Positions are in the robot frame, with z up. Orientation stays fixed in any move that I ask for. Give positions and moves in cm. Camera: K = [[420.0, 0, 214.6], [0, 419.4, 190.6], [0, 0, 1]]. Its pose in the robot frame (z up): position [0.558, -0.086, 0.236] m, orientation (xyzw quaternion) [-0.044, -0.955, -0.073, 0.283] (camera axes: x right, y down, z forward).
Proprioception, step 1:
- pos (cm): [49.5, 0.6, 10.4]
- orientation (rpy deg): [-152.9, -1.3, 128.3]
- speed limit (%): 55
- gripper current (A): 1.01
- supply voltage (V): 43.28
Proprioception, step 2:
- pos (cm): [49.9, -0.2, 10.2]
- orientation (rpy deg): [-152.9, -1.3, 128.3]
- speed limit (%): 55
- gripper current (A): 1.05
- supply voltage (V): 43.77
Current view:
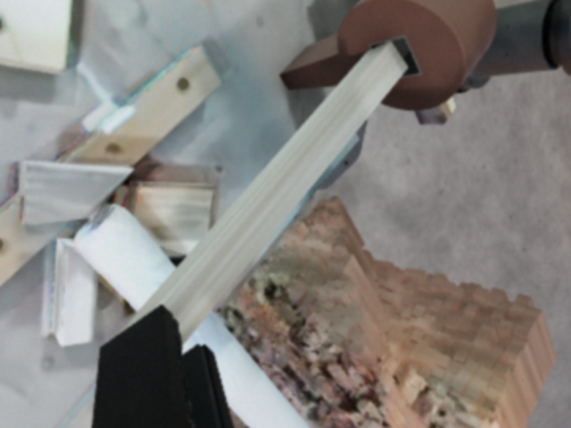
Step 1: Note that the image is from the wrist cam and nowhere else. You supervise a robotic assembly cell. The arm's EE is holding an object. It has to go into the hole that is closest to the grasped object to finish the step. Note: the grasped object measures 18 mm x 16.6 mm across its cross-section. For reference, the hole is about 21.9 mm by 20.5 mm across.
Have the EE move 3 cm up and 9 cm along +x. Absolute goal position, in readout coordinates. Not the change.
[58.9, -0.2, 13.2]

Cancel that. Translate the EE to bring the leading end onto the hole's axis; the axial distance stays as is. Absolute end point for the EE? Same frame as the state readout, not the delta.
[49.8, -0.1, 10.6]
